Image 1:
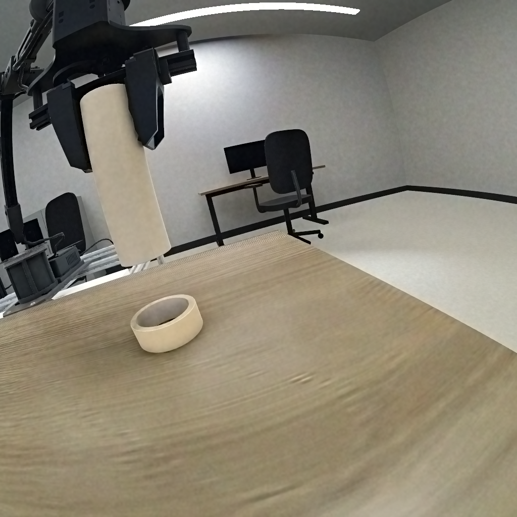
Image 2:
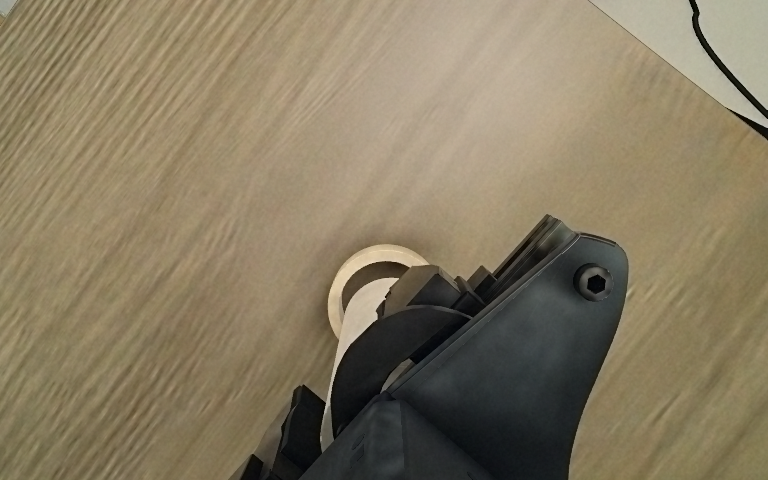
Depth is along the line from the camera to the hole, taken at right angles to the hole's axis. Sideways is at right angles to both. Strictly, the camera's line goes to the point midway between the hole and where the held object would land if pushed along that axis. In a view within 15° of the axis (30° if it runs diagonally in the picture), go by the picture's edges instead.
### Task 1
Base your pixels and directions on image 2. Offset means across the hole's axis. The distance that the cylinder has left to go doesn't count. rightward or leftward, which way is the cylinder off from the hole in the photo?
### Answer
rightward
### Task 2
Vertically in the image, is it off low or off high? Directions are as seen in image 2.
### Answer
High
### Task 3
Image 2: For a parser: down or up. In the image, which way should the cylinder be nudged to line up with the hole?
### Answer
down
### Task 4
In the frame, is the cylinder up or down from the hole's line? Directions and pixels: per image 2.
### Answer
It's up from the line in the frame.
